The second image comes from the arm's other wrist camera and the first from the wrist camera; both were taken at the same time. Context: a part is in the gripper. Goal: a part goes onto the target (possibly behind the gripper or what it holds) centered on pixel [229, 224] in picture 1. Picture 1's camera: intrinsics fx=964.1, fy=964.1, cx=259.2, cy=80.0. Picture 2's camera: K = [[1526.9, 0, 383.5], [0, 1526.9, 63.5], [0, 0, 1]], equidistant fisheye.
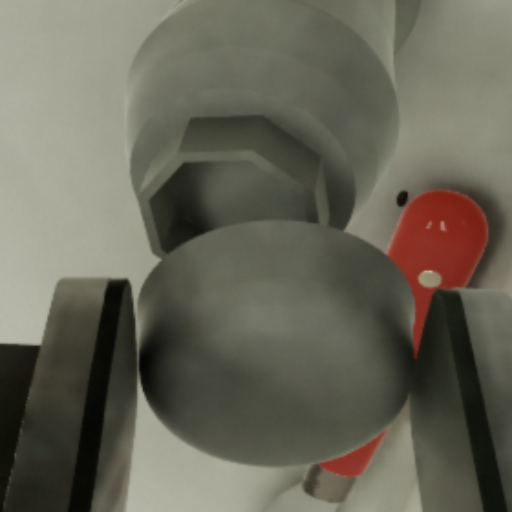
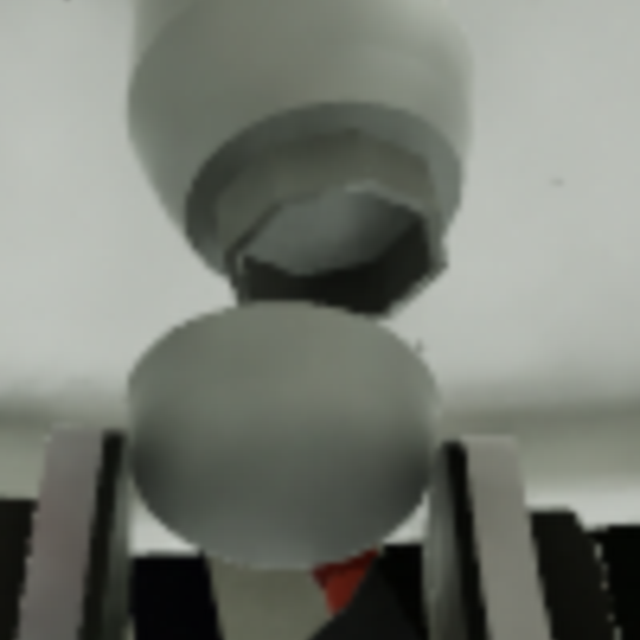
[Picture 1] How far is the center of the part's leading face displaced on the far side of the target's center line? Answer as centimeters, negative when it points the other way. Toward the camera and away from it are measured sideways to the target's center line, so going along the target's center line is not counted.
-0.32
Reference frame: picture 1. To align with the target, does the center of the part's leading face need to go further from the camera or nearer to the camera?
further
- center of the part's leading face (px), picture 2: [282, 410]
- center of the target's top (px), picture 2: [338, 262]
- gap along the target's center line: 1.63 cm
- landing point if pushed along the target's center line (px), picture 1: [295, 220]
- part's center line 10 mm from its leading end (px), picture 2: [281, 494]
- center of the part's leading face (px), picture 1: [275, 319]
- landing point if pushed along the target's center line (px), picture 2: [259, 282]
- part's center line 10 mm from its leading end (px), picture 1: [277, 399]
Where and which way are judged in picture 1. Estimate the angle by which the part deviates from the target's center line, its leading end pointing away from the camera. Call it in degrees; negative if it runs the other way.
-3
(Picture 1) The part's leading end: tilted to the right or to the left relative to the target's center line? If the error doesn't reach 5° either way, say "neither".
left
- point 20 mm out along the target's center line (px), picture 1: [195, 347]
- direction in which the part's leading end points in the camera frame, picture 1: [0.00, -0.60, 0.80]
